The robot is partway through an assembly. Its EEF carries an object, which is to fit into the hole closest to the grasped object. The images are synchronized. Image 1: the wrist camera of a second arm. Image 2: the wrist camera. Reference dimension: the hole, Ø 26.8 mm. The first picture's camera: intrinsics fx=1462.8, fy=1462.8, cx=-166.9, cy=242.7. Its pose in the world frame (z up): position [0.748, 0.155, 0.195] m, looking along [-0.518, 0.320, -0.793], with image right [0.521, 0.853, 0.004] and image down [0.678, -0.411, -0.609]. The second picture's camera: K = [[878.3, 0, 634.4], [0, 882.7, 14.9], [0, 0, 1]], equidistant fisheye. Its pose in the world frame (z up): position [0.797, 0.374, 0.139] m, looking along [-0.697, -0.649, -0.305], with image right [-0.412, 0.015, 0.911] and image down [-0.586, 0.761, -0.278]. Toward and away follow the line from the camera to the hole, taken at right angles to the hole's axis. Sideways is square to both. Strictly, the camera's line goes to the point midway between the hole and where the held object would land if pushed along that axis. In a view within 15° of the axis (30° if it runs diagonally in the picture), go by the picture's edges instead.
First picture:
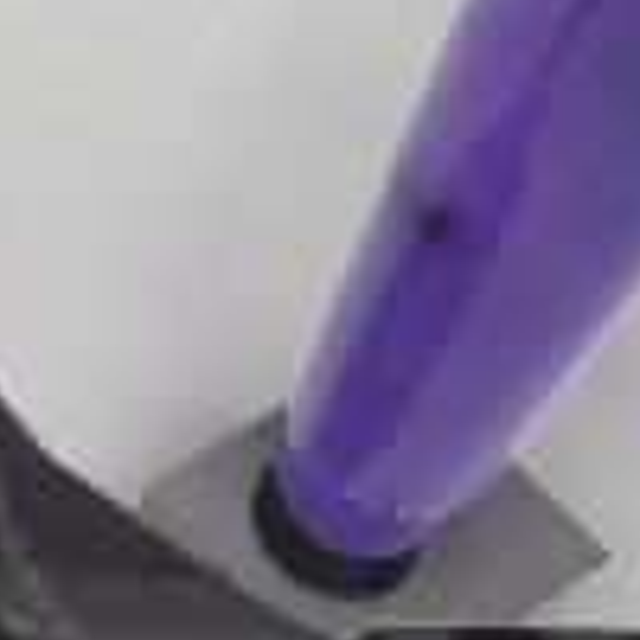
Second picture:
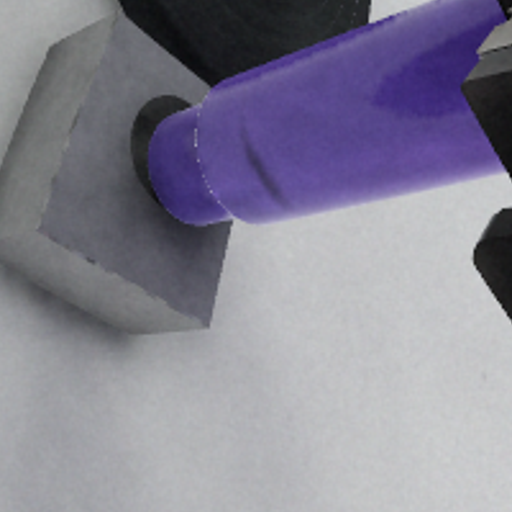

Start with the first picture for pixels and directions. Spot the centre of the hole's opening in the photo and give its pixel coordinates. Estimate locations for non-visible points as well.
[334, 521]
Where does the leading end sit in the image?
[354, 488]
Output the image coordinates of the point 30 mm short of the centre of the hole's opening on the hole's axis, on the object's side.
[392, 426]
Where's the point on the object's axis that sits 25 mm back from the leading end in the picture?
[402, 407]
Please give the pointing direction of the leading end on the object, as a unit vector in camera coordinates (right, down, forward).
[0.00, 0.61, 0.80]
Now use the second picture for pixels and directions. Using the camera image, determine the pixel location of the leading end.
[188, 169]
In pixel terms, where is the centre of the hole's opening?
[176, 153]
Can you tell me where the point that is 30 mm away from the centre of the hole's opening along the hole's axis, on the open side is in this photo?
[265, 125]
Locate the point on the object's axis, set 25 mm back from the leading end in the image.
[264, 147]
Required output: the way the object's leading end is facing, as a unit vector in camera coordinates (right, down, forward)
[-0.91, 0.28, 0.30]
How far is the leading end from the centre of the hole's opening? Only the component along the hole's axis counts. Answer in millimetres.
4.3 mm
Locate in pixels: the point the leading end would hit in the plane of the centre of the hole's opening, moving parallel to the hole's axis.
[177, 172]
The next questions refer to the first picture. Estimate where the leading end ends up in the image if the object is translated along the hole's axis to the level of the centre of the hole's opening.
[346, 501]
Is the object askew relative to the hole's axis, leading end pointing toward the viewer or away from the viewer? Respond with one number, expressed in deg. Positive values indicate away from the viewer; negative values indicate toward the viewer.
0.4
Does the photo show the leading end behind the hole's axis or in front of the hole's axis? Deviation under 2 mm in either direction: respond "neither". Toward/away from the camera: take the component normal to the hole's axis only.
Behind
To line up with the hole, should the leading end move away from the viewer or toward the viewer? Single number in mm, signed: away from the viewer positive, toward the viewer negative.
-4.5
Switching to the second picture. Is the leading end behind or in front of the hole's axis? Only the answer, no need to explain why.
In front
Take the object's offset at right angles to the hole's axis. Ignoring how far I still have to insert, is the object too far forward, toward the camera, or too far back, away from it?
It's too far forward.
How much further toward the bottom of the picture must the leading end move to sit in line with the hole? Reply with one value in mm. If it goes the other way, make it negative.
-4.2
